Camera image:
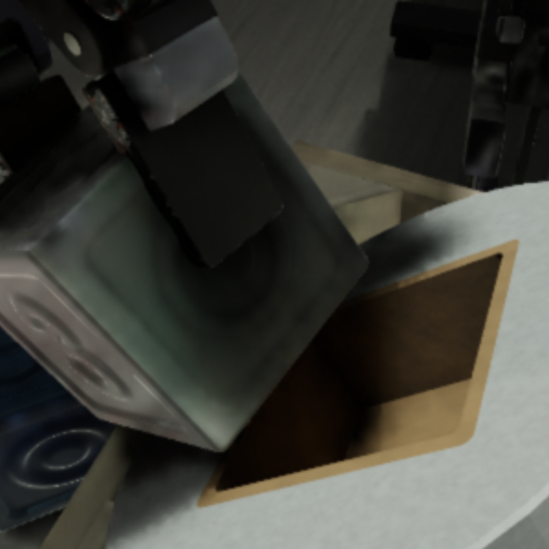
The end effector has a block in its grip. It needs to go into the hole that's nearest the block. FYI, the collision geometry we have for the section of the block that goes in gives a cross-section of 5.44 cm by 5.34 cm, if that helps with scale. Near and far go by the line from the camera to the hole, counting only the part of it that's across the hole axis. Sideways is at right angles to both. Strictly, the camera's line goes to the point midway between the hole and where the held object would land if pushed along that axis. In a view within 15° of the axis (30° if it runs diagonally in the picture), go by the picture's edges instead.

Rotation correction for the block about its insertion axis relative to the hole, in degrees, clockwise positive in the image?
-25
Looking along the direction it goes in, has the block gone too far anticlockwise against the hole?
No
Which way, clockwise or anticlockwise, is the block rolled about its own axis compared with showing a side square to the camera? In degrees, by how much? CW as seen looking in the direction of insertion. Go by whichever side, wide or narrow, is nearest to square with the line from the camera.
anticlockwise, 22 deg
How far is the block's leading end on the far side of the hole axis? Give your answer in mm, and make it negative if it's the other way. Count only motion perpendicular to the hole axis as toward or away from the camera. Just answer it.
27.5
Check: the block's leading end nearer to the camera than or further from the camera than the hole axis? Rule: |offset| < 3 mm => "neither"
further
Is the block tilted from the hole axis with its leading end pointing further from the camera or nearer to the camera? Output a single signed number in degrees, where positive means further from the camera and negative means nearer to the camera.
6
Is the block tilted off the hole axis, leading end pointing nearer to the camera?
no
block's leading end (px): (231, 345)
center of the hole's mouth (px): (364, 367)
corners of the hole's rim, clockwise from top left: (301, 323), (504, 250), (457, 432), (212, 493)
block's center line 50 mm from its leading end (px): (81, 172)
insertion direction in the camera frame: [0.50, 0.73, 0.46]
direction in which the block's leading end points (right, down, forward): [0.50, 0.67, 0.55]
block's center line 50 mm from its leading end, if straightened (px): (87, 162)
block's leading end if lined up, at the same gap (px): (337, 328)
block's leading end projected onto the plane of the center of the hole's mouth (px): (258, 379)
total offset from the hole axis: 34.2 mm
